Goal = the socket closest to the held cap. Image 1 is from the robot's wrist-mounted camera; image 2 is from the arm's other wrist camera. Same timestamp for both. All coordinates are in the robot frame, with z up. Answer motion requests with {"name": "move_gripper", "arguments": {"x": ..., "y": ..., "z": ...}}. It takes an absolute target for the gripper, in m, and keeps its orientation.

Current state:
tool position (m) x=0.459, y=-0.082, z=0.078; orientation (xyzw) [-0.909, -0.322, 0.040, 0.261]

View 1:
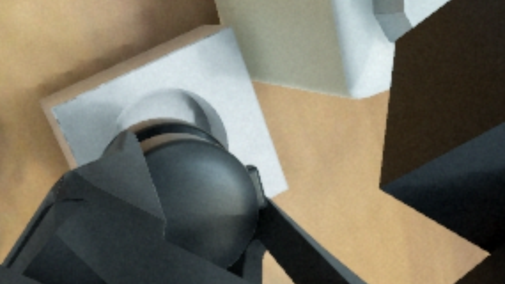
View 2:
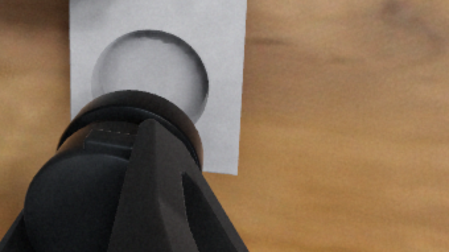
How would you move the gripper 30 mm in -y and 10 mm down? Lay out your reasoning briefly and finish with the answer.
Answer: Now at x=0.459, y=-0.082, z=0.078
Move by x=0.000, y=-0.030, z=-0.010
x: 0.459 + 0.000 = 0.459
y: -0.082 - 0.030 = -0.112
z: 0.078 - 0.010 = 0.068
Answer: {"name": "move_gripper", "arguments": {"x": 0.459, "y": -0.112, "z": 0.068}}
